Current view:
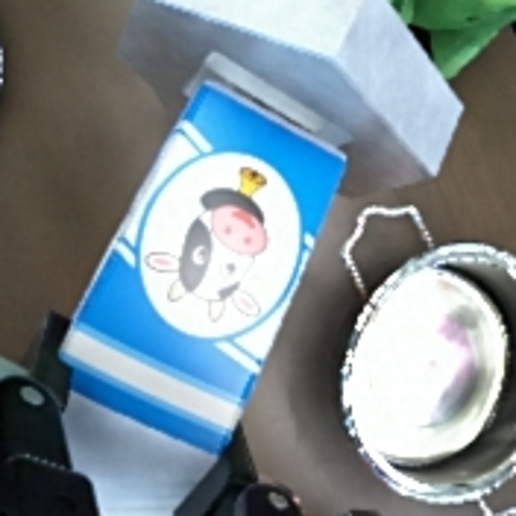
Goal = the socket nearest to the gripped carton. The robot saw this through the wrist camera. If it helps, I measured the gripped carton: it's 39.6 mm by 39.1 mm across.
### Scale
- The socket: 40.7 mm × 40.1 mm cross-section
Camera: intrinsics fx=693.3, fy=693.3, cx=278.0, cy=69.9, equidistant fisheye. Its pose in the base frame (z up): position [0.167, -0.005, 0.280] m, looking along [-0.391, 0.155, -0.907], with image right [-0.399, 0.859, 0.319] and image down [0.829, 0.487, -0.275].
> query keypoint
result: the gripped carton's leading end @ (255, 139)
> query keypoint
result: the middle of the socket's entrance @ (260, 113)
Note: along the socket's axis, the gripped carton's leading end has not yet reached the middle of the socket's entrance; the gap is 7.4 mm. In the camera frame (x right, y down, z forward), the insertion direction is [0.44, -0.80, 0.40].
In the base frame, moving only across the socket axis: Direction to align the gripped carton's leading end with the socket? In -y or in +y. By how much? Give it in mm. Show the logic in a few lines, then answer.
Move right ≈ -2.2 mm, along [0.05, 0.99, 0.16]
Move away from the camera ≈ 0.8 mm, along [0.01, 0.16, -0.99]
y: -2.2 × 0.99 + 0.8 × 0.16 = -2.0 mm
=> -y, 2.0 mm
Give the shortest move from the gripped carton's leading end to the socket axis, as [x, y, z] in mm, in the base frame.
[-0.1, -2.0, -1.2]
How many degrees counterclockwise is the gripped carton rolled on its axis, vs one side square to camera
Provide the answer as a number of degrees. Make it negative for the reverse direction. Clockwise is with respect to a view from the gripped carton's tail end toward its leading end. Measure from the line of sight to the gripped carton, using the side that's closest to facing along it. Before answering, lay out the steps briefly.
Across its leading end, its midline runs from (189, 103) to (320, 175)
Square to the camera, that would run from (188, 107) to (323, 172)
So it's rolled about 8° clockwise
=> -8
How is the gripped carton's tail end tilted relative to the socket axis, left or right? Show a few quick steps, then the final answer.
Leading end at (255, 139)
50 mm back along its center line: (171, 315)
If it were straight, that would be at (162, 312)
The difference has a component of 8.9 px right
At about 4.25 px/mm, that's 8.9 / 4.25 = 2.1 mm
Its tail end leans asin(2.1 / 50) = 2° that way, so its leading end points left
=> right
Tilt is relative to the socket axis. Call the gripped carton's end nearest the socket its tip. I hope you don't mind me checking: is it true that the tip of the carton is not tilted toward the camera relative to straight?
Yes
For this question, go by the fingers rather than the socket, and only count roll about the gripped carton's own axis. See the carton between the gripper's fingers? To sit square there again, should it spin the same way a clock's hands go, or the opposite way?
It should spin the same way as a clock's hands, by 7°.
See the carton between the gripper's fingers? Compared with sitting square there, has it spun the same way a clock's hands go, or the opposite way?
It has spun the opposite way to a clock's hands, by 7°.
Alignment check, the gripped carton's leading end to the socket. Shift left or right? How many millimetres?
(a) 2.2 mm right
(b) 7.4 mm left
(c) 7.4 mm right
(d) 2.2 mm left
d
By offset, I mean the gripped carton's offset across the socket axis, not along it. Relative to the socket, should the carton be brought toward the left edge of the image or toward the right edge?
It should be brought toward the left edge.
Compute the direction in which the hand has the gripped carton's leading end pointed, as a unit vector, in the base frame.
[-0.99, 0.03, -0.14]
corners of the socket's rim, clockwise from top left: (212, 49), (356, 138), (298, 163), (180, 91)
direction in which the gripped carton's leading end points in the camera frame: [0.38, -0.77, 0.52]
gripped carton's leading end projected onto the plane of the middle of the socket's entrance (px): (268, 116)
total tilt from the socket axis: 8°
